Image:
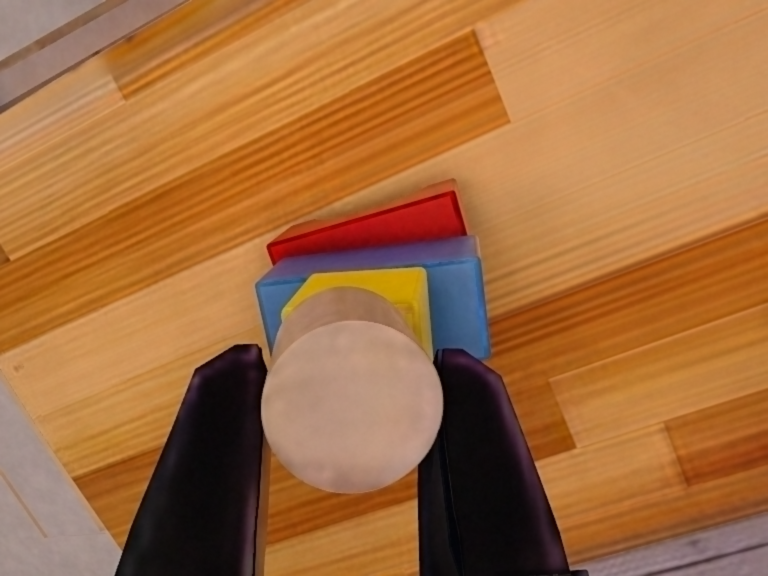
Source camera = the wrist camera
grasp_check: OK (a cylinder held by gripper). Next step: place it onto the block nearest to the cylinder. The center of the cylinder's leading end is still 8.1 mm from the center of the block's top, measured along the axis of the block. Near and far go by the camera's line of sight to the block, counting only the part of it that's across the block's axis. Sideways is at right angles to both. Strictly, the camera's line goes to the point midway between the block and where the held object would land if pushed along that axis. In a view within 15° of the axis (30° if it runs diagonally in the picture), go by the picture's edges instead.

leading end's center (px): (344, 354)
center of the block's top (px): (354, 369)
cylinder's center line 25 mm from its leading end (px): (352, 398)
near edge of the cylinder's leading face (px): (369, 289)
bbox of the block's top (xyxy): [278, 303, 428, 429]
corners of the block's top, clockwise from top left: (278, 311), (418, 303), (428, 426), (296, 429)
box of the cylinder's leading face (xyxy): [274, 285, 413, 420]
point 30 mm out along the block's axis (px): (325, 444)
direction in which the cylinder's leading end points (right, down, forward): [-0.11, -0.18, 0.98]
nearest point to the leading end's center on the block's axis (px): (348, 386)
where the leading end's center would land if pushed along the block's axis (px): (351, 339)
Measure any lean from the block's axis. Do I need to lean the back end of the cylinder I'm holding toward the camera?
No.
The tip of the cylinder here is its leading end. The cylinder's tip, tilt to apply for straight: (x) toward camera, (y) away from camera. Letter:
x
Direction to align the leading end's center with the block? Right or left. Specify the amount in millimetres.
right, 3.1 mm
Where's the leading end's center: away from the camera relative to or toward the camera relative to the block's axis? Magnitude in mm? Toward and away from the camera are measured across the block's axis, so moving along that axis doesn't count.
toward, 6.3 mm
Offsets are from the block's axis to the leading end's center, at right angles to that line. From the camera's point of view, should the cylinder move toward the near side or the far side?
Toward the far side.
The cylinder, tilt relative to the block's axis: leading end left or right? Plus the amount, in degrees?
left, 10°
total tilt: 15°
